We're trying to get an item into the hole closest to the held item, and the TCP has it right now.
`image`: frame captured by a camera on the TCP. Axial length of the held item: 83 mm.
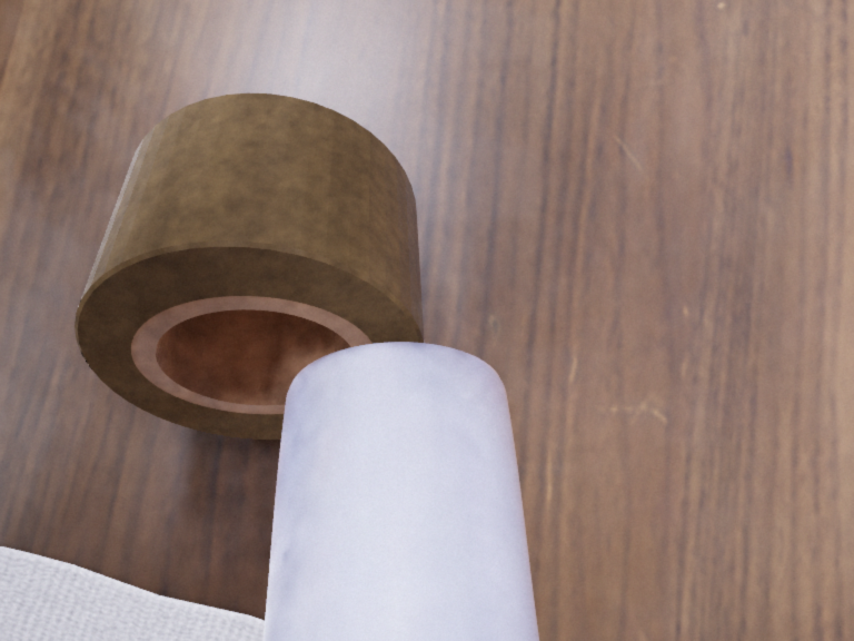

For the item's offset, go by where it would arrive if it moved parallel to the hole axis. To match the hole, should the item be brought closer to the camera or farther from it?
Farther
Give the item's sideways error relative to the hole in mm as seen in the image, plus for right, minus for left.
+24.0 mm
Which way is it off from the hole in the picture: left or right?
Right
